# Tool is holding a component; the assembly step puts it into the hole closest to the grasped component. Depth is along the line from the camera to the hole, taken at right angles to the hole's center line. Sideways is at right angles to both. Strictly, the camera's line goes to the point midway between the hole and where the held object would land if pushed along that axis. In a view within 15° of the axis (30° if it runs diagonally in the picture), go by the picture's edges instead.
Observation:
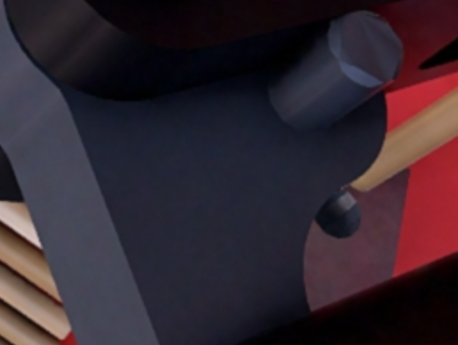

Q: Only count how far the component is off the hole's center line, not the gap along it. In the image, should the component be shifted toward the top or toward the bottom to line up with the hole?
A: Toward the bottom

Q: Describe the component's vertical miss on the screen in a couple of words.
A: Too far up

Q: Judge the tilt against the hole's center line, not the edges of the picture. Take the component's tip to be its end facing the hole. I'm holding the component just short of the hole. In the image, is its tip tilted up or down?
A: Up

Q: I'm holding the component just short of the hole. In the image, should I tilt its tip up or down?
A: Down

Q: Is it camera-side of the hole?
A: No.

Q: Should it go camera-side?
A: Yes.
